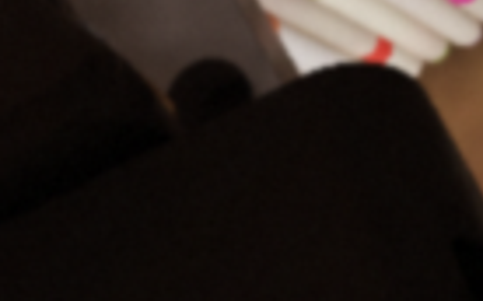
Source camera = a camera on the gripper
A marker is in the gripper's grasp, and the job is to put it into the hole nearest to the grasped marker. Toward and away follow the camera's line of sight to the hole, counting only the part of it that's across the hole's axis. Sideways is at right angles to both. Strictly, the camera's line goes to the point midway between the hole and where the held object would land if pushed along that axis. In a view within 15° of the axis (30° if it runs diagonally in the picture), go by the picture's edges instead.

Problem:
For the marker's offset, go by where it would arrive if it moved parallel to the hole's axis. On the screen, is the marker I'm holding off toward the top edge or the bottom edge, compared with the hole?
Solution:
bottom

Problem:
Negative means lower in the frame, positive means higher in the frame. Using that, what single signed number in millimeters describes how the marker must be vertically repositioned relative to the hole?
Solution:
+6.9 mm
